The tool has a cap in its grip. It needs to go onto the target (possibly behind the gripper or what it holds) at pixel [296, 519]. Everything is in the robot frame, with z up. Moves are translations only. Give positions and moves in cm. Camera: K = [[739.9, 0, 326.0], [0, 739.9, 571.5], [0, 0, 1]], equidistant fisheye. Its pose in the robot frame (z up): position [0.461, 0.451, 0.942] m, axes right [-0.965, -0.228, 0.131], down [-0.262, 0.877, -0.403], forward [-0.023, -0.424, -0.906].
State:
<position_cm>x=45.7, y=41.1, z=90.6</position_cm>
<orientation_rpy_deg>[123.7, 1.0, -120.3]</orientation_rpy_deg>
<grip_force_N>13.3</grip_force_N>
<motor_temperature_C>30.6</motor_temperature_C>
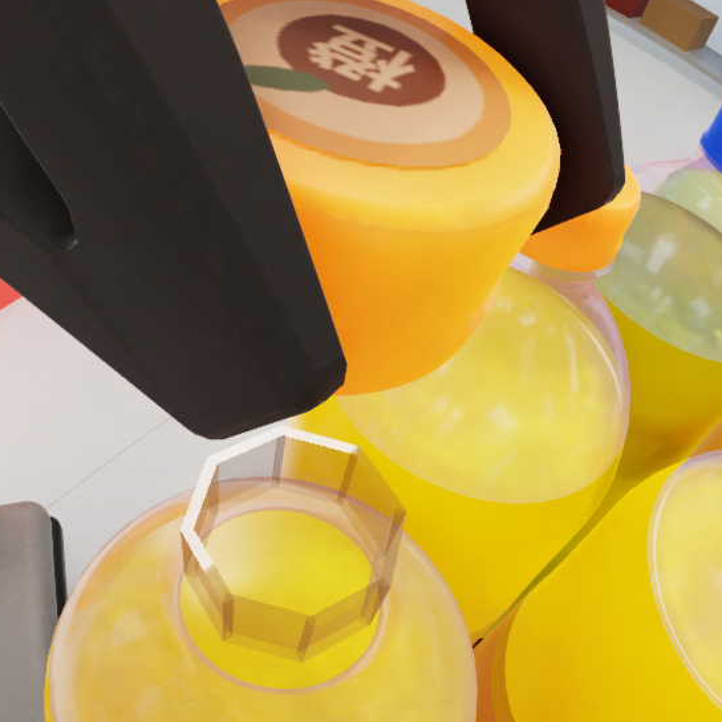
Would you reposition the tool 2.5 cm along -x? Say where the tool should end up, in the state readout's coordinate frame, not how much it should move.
x=43.2, y=41.1, z=90.6
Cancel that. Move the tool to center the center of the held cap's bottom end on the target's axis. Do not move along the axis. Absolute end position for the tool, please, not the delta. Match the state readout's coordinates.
x=45.2, y=41.7, z=90.6
